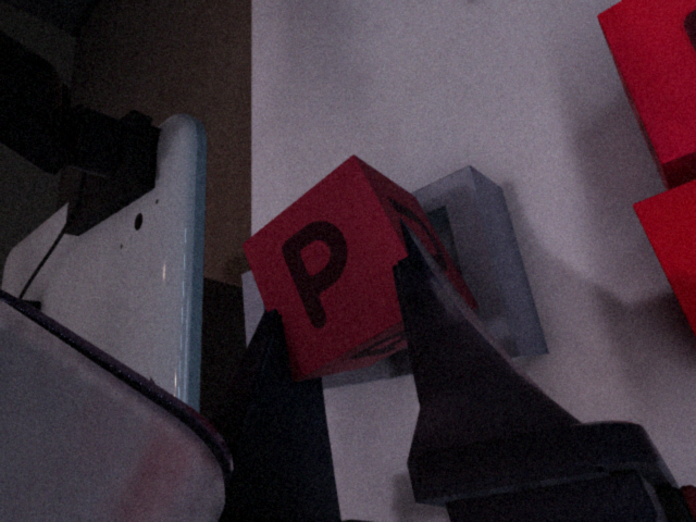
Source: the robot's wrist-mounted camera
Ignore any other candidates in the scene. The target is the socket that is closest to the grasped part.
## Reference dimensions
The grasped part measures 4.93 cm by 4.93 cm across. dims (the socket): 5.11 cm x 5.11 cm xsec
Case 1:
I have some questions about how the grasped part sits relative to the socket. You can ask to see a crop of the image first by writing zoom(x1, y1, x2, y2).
zoom(230, 130, 580, 480)
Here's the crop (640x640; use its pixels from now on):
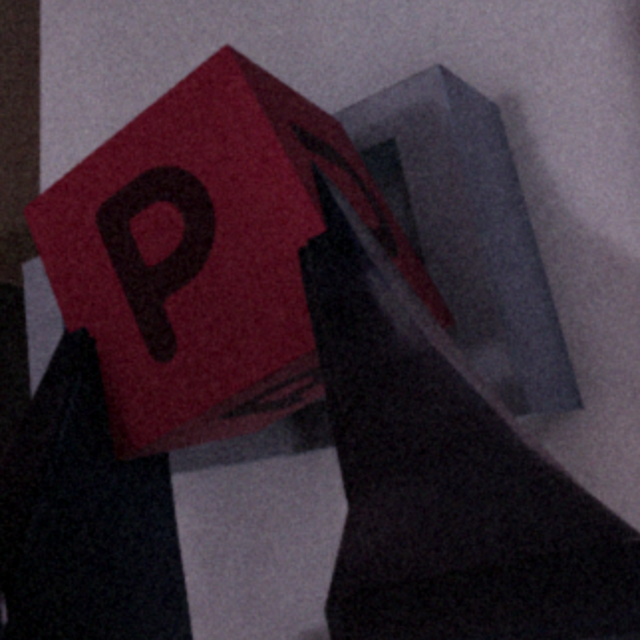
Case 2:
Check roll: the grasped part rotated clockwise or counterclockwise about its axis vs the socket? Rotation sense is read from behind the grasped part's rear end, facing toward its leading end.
Counterclockwise
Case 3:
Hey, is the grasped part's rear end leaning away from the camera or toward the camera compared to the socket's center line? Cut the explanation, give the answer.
Toward
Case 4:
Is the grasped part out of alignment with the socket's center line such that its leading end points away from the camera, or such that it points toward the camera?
Away
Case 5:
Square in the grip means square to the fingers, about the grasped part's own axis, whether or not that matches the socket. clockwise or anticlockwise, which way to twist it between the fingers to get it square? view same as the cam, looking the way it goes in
clockwise
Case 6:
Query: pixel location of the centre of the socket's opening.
(318,282)
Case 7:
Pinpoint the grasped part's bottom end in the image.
(297,277)
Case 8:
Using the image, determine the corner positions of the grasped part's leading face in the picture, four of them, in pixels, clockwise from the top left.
(170,240), (339,120), (457,323), (256,433)
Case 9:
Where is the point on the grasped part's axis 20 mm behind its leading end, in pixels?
(255,269)
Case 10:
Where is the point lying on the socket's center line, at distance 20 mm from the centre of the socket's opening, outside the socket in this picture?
(265,272)
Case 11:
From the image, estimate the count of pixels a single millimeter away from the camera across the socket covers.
3.7
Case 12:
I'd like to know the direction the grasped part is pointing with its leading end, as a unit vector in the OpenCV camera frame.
[0.51, 0.12, 0.85]
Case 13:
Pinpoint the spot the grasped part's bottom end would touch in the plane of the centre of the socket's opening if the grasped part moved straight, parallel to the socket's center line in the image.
(321,281)
